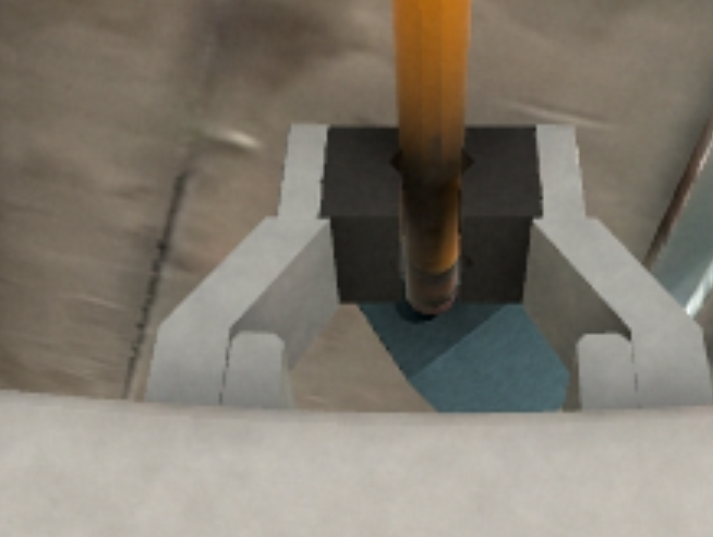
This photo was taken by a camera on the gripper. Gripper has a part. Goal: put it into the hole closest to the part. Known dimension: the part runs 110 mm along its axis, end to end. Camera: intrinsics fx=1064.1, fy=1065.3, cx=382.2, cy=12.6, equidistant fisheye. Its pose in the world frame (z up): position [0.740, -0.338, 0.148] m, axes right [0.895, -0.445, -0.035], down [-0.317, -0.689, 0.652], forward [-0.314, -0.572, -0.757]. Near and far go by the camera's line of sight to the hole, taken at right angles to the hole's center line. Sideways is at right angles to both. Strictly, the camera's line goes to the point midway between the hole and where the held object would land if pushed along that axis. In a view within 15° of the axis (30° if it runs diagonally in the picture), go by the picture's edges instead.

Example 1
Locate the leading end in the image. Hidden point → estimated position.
(431, 295)
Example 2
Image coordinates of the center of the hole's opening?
(423, 295)
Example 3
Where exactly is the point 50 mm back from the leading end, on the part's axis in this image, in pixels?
(431, 146)
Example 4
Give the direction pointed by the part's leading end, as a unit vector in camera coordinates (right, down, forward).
[0.04, 0.61, 0.80]
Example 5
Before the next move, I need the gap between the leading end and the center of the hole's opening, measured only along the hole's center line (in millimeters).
2.8 mm
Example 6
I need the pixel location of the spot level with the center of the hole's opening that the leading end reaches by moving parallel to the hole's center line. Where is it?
(437, 304)
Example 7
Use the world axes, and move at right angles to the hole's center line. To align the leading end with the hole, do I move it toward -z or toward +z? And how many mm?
-z, 2.6 mm
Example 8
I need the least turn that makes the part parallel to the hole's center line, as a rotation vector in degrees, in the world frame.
[-12, 0, 24]
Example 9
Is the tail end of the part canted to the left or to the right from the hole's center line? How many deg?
right, 14°
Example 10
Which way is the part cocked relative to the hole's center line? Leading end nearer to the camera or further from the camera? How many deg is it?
further, 24°
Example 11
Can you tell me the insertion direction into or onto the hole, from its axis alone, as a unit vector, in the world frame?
[0.00, -1.00, 0.00]
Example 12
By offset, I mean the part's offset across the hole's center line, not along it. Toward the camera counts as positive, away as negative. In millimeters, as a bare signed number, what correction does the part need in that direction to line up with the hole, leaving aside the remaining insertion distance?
-3.6
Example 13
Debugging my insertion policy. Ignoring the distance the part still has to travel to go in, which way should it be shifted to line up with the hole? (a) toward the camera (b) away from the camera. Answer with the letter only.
b
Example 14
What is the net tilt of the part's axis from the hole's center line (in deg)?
27°
